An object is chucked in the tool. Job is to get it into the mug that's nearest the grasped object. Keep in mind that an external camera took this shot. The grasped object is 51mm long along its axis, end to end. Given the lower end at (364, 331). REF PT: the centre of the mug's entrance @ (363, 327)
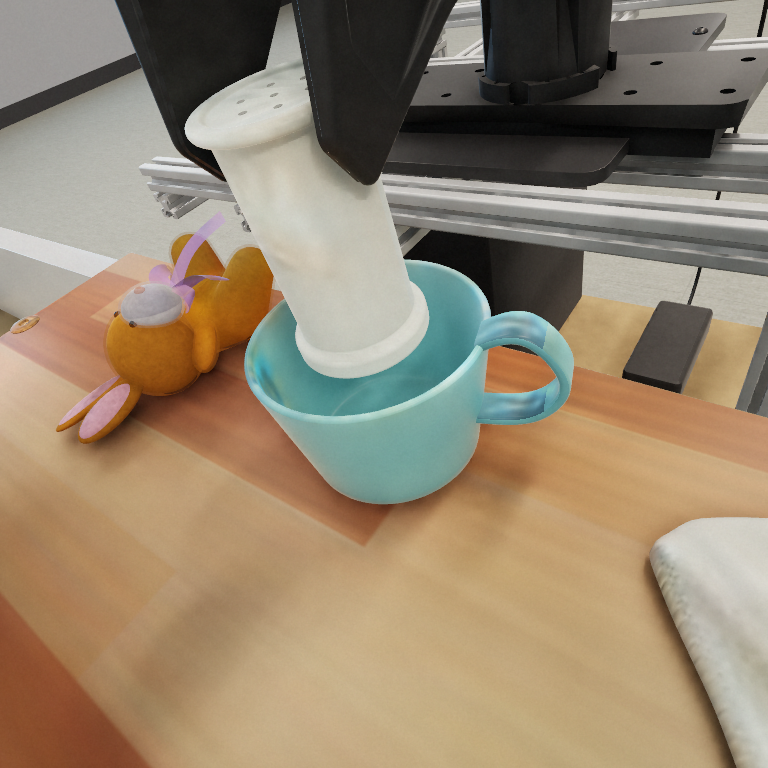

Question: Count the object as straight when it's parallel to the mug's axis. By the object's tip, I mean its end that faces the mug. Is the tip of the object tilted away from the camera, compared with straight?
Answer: Yes
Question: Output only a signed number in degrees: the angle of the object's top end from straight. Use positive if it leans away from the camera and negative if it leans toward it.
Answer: -2.1
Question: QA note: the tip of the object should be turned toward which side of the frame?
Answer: Left
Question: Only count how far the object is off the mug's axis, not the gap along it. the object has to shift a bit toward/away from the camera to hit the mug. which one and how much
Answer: away, 6.1 mm
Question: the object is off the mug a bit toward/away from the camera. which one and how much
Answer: toward, 6.1 mm
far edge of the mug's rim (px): (346, 270)
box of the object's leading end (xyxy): [302, 289, 429, 380]
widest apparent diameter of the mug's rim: 238 px
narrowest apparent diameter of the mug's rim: 142 px
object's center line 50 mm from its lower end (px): (274, 96)
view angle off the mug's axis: 54.2°
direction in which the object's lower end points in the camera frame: [0.26, 0.67, 0.70]
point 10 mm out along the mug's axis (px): (352, 292)
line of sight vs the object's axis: 51.7°
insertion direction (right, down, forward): [0.21, 0.71, 0.67]
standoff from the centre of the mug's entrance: 3.2 mm
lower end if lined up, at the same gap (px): (360, 316)
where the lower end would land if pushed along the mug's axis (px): (368, 342)
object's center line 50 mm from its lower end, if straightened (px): (291, 88)
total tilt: 3.9°
